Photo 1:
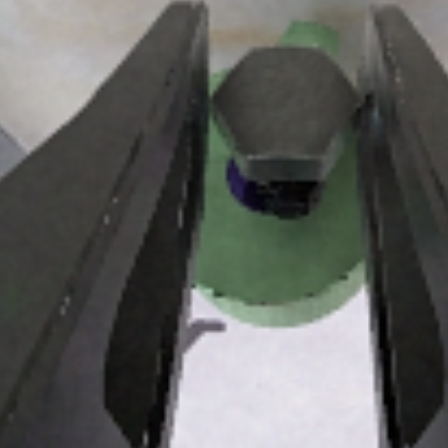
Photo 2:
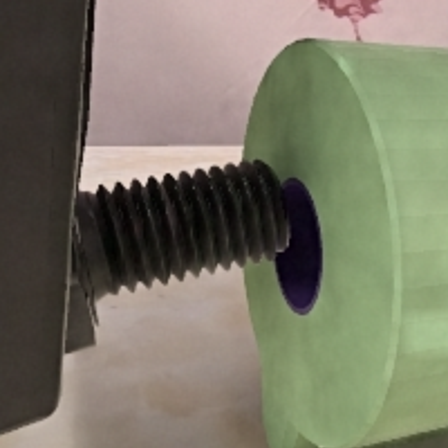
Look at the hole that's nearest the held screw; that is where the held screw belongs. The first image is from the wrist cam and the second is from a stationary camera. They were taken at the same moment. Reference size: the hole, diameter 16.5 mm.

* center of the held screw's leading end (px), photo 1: [292, 190]
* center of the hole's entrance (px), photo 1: [271, 170]
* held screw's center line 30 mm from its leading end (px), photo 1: [288, 110]
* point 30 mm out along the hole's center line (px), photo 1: [257, 111]
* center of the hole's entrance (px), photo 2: [294, 246]
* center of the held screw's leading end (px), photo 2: [274, 206]
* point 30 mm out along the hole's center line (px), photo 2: [44, 266]
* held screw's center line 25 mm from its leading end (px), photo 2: [78, 244]
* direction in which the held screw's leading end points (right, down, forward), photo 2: [0.91, -0.20, 0.36]
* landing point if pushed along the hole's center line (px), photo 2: [283, 205]
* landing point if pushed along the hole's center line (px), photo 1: [292, 192]
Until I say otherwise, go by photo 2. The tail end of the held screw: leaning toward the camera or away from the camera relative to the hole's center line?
away
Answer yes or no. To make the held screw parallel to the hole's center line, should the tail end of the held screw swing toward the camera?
yes
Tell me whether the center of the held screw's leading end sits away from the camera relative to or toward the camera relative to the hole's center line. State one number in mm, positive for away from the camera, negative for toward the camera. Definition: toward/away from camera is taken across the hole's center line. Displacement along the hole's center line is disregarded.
3.2
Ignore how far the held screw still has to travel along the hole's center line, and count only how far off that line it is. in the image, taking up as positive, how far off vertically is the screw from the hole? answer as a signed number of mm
+5.5 mm
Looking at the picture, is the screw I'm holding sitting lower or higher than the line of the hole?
higher
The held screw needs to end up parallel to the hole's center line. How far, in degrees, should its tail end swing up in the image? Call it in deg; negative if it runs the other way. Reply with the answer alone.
8
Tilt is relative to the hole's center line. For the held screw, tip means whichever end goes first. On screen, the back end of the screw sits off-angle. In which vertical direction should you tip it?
Up
